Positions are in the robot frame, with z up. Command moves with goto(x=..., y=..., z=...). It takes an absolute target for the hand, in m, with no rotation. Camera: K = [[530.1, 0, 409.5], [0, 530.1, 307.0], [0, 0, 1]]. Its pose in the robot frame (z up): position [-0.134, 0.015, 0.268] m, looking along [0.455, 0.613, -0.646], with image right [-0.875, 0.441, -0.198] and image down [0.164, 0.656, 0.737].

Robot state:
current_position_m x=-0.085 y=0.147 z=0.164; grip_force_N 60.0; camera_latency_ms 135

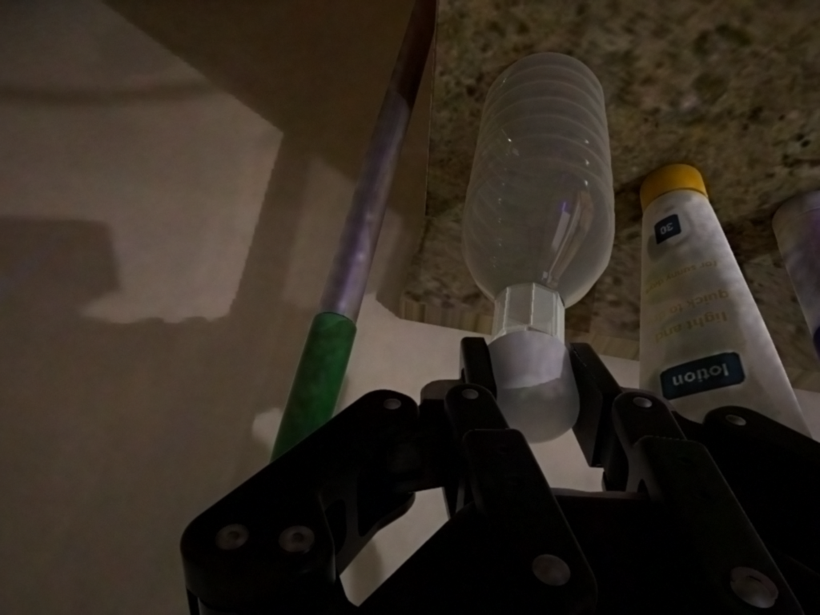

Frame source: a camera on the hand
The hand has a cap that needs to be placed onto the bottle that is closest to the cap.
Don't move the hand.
goto(x=-0.085, y=0.147, z=0.164)
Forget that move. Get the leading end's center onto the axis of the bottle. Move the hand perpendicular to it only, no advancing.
goto(x=-0.086, y=0.147, z=0.164)
